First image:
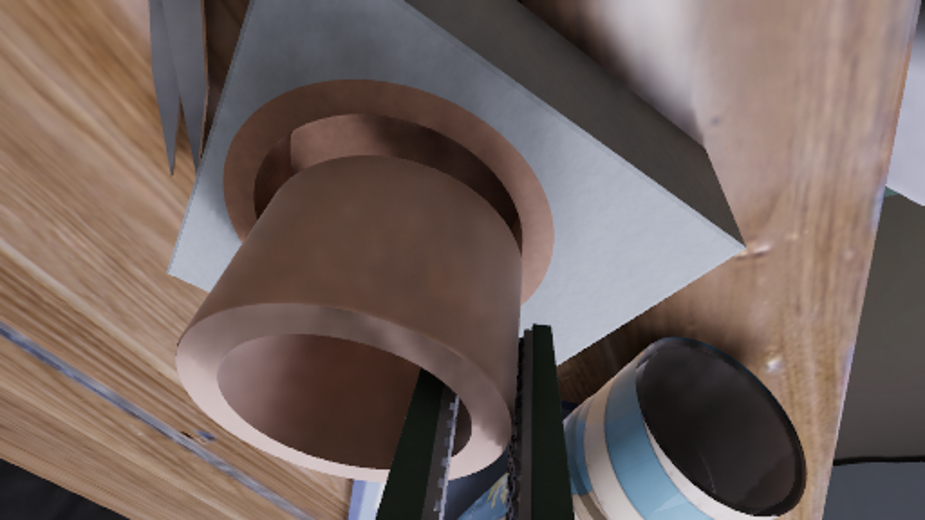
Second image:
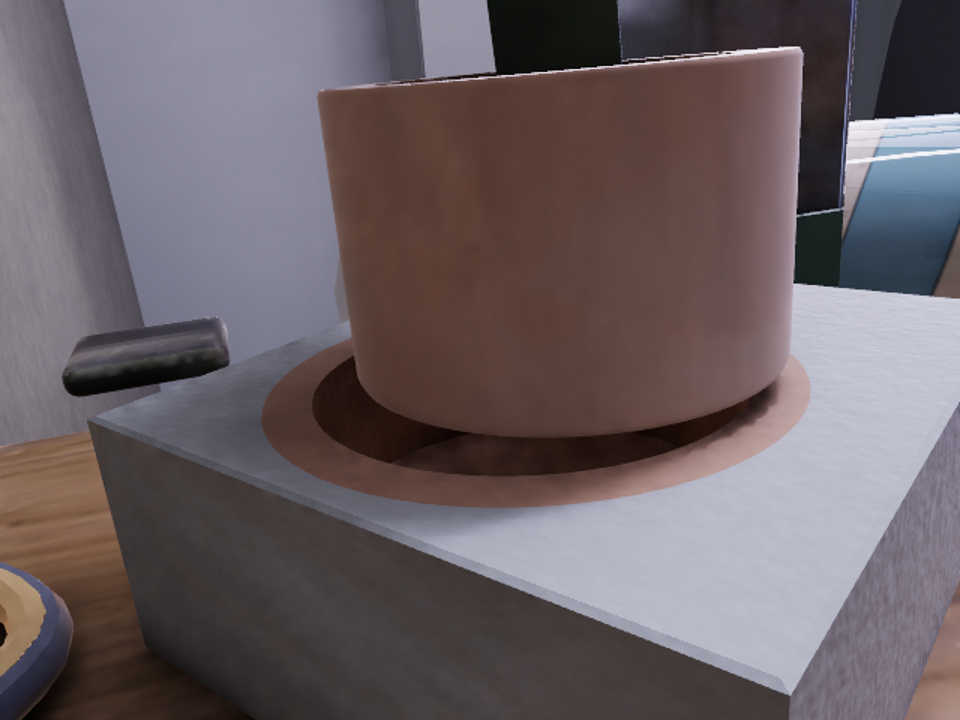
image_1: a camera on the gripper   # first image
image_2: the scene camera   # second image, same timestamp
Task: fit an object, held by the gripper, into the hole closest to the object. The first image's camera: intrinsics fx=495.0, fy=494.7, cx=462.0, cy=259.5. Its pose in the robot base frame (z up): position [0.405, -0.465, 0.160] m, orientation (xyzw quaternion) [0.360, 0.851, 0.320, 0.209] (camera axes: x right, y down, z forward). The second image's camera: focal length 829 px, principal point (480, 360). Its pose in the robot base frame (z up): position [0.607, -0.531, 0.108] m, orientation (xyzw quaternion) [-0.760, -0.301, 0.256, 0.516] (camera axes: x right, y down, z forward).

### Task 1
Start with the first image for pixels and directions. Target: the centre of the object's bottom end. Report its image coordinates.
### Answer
(393, 265)

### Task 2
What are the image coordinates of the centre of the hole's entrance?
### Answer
(387, 237)

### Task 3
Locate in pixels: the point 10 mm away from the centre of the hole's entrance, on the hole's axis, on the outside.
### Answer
(379, 260)

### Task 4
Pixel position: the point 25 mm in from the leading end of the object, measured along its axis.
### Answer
(372, 329)

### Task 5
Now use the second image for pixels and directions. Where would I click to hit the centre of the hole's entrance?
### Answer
(529, 374)

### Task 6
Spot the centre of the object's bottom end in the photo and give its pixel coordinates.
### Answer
(567, 348)

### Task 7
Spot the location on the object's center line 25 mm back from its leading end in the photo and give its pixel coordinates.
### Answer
(560, 216)

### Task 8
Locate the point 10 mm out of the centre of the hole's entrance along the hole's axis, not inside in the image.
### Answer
(525, 323)

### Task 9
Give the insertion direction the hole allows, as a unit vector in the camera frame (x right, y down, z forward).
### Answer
[0.08, 0.94, 0.34]

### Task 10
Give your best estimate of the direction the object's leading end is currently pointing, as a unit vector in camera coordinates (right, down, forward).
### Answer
[0.09, 0.94, 0.33]

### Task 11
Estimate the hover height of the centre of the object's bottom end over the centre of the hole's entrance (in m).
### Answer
0.0042

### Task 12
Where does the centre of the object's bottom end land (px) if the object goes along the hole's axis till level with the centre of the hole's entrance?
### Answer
(568, 369)

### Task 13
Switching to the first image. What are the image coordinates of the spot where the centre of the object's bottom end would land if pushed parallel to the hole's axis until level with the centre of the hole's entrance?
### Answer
(396, 256)

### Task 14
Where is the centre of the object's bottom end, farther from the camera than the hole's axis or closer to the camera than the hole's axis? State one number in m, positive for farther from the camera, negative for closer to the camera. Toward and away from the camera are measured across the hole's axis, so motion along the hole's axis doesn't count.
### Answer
0.0064

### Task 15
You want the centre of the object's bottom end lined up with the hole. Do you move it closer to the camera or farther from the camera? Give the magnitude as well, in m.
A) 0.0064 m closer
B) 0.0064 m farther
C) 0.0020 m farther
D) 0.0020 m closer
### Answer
A

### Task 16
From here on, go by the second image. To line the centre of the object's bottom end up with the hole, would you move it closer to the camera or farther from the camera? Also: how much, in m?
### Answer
0.0017 m closer
